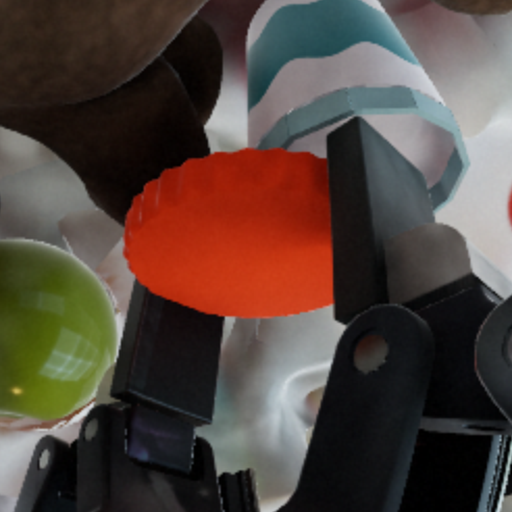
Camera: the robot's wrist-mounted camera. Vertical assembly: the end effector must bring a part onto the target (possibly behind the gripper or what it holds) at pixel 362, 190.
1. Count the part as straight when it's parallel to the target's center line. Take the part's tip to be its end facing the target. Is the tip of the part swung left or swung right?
It's swung right.
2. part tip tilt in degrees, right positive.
4
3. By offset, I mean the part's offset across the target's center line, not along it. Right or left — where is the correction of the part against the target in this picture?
Right
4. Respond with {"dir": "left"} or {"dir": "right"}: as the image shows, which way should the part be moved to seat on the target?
{"dir": "right"}
